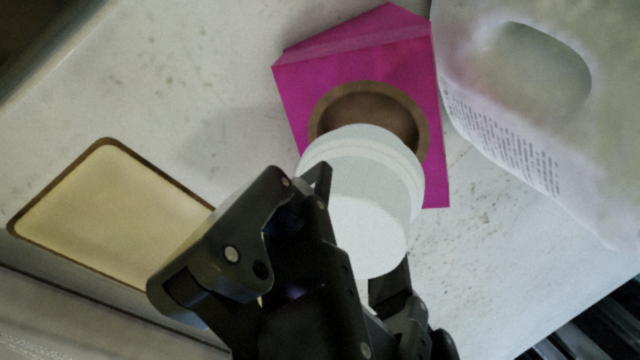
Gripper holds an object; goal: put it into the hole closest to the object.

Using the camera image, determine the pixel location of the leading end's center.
(363, 165)
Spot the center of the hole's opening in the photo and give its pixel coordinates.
(366, 138)
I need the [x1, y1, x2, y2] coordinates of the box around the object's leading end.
[317, 123, 412, 201]
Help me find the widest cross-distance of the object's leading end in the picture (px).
95 px
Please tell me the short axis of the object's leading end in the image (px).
77 px
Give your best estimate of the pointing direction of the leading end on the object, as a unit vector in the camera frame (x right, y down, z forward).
[0.22, -0.60, 0.77]
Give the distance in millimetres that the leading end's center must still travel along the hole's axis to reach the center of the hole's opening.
2 mm
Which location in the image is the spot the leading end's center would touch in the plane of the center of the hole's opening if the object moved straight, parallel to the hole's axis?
(364, 162)
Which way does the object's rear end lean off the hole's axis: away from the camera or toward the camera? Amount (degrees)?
Away, 2°
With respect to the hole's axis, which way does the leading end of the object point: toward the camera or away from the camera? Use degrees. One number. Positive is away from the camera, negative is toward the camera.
-2
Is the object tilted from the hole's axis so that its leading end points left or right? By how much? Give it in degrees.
Left, 1°
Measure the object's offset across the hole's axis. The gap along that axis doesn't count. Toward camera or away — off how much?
17 mm away from the camera.
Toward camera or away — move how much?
17 mm toward the camera.
